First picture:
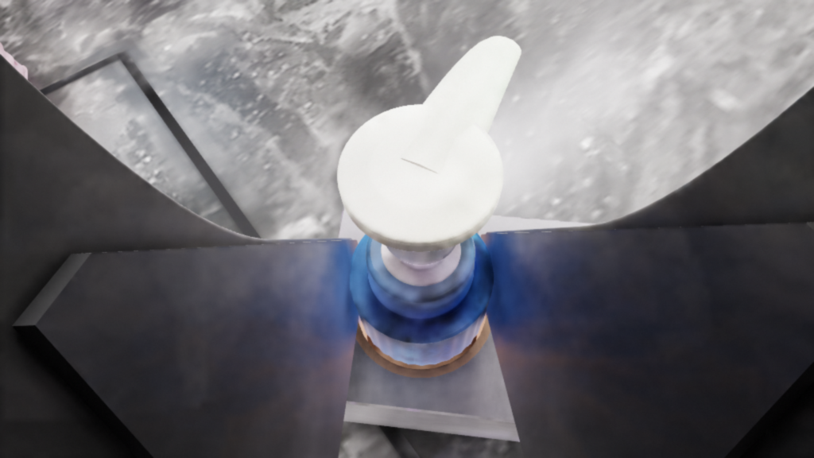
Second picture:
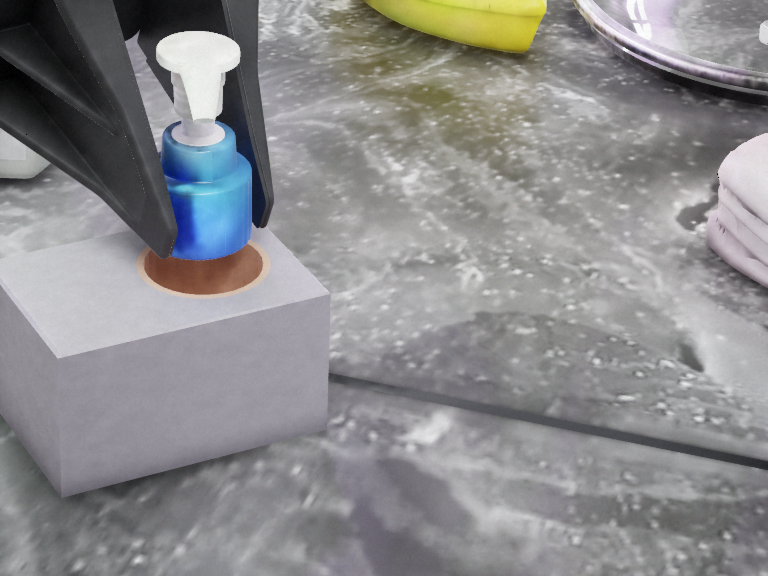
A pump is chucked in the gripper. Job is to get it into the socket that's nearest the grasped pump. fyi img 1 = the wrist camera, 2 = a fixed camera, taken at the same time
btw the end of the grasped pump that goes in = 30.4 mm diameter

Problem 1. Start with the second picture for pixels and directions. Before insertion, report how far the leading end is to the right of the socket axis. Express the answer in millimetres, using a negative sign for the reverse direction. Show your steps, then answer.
Leading end at (198, 234), socket at (203, 263)
Gap along the axis ≈ 8.1 mm
Pushed straight in, it lands at (197, 259)
Its miss has a component of 5.4 px left
Scale that way ≈ 3.55 px/mm
Offset = 5.4 / 3.55 = 1.5 mm
Answer: -1.5
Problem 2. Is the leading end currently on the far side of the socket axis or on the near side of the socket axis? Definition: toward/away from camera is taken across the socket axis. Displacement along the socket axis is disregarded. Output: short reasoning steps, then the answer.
The second picture: leading end at (198, 234), socket at (203, 263)
The first picture: leading end at (422, 303), socket at (421, 303)
Let g be the gap along the axis, d the offset away from the second picture's camera, and s the offset to the right in the second picture
s ≈ -1.5 mm
In the second picture it looks 8.2 mm out along the axis: 0.86 g + 0.5 d = 8.2
In the first picture it looks -0.1 mm out along the axis: 0.33 g - 0.82 d + 0.47 s = -0.1
Solving: g = 8.1 mm, d = 2.5 mm
Answer: Far side
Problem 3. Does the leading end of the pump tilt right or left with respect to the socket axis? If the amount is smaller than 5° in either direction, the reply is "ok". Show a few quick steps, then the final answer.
Leading end at (198, 234)
50 mm back along its center line: (199, 75)
If it were straight, that would be at (198, 75)
The difference has a component of 0.9 px right
At about 3.68 px/mm, that's 0.9 / 3.68 = 0.2 mm
Its rear end leans asin(0.2 / 50) = 0° that way
Answer: ok
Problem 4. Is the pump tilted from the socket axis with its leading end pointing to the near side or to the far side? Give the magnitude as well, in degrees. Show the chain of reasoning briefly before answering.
Leading end at (198, 234)
50 mm back along its center line: (199, 75)
If it were straight, that would be at (198, 75)
The difference has a component of 0.1 px to the far side
At about 1.65 px/mm, that's 0.1 / 1.65 = 0.1 mm
Its rear end leans asin(0.1 / 50) = 0° that way
Answer: 0°
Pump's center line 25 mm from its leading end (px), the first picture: (421, 261)
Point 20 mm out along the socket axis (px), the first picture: (421, 273)
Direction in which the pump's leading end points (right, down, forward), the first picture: [0.03, 0.47, 0.88]
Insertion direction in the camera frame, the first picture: [0.03, 0.47, 0.88]
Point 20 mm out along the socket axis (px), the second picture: (203, 201)
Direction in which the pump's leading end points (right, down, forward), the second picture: [-0.04, 0.86, 0.51]
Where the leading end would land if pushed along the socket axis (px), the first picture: (422, 313)
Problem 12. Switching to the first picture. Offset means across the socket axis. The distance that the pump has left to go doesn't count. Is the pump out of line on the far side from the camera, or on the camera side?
On the camera side, 2.9 mm.
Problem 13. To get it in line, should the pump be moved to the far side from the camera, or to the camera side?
To the far side from the camera, 2.9 mm.
